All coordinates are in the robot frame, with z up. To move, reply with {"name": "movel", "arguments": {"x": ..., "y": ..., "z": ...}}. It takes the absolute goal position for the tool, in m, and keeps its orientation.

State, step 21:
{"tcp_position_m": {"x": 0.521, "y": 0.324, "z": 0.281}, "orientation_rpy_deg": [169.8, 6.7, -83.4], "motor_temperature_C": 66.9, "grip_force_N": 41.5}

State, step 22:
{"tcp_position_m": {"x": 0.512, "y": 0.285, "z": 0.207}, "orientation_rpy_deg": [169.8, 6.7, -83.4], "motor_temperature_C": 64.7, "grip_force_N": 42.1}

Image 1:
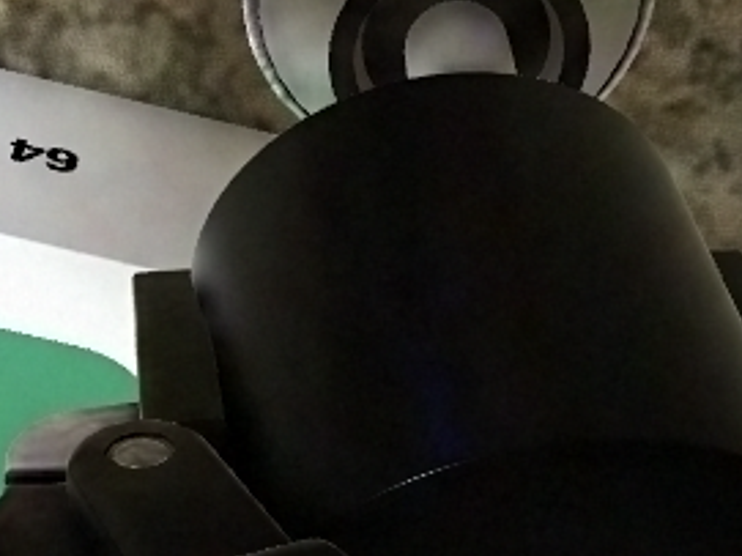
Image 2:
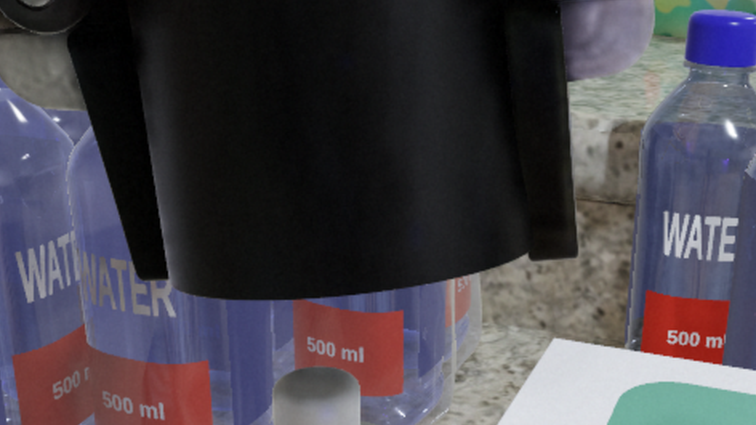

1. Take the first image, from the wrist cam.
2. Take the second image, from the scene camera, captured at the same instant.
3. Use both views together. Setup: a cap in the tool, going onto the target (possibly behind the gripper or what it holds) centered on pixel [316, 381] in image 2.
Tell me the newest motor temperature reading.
64.7 C
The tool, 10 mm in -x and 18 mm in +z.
{"name": "movel", "arguments": {"x": 0.502, "y": 0.285, "z": 0.225}}
